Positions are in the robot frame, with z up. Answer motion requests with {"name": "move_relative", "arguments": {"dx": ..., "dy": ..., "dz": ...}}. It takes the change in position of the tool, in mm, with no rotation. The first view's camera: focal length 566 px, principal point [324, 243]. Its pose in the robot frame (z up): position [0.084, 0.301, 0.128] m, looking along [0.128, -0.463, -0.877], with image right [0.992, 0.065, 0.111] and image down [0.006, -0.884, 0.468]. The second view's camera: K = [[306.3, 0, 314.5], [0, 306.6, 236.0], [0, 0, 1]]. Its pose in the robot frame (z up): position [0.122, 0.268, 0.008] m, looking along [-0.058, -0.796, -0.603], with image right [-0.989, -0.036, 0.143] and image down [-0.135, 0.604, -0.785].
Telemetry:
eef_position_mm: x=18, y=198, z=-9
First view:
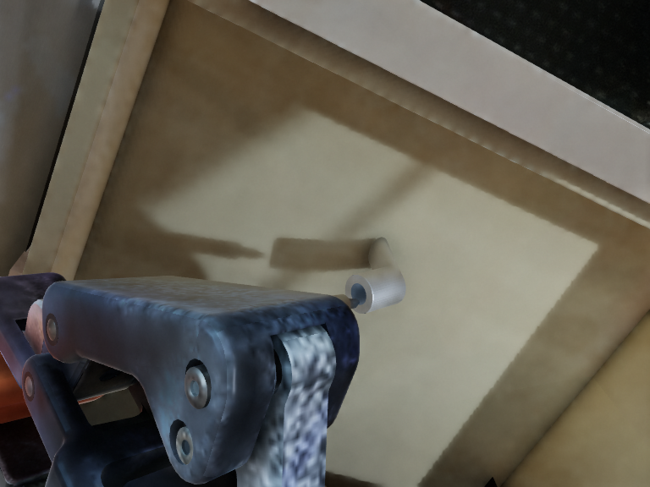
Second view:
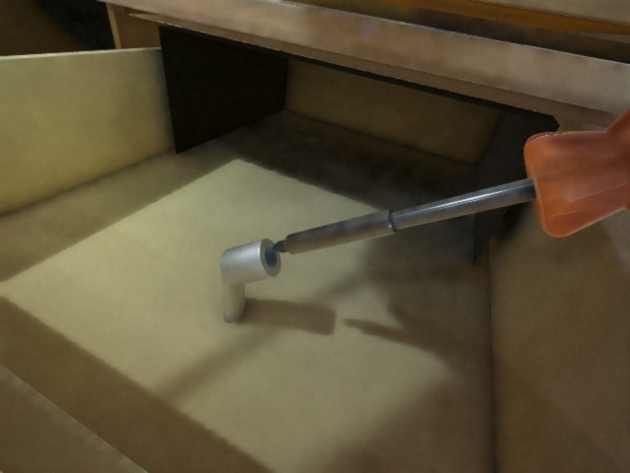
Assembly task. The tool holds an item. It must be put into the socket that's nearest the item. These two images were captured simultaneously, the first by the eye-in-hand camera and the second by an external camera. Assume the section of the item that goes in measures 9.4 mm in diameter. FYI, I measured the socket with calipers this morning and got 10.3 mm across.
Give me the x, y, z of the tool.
x=18, y=198, z=-9
